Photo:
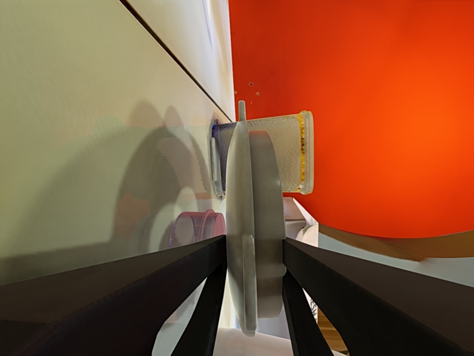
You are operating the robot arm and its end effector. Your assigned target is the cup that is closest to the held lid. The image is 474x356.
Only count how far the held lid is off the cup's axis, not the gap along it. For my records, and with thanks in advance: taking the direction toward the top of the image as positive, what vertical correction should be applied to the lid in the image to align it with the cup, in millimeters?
-18.7 mm
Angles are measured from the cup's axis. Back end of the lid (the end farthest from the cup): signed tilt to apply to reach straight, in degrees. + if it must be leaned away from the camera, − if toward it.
-6.7°
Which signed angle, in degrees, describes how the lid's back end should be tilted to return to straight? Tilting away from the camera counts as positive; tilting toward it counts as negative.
-6.7°
